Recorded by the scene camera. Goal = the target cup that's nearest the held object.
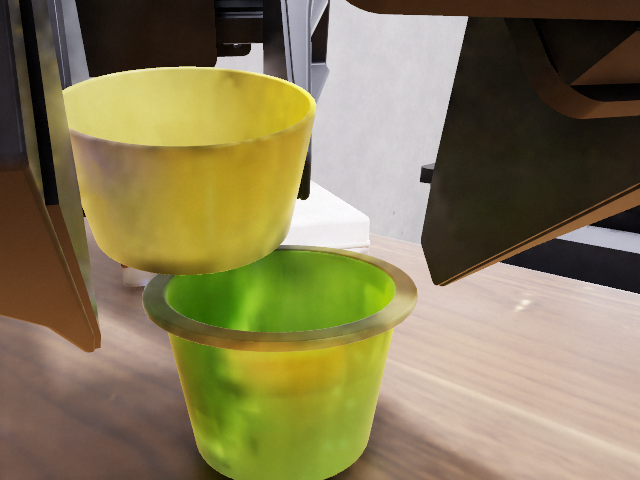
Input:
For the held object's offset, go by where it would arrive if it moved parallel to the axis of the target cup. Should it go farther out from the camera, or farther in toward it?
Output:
Farther in toward the camera, 14.0 mm.
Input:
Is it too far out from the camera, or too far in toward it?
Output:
Too far out from the camera, 14.0 mm.
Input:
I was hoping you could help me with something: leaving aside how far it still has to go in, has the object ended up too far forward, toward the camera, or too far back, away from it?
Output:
back
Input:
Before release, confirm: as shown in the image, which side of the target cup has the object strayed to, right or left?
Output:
Left
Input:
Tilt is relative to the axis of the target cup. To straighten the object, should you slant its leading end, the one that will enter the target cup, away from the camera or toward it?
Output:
toward
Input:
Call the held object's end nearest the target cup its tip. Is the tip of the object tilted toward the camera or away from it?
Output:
away
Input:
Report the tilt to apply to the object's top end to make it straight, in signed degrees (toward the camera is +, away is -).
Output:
-14°
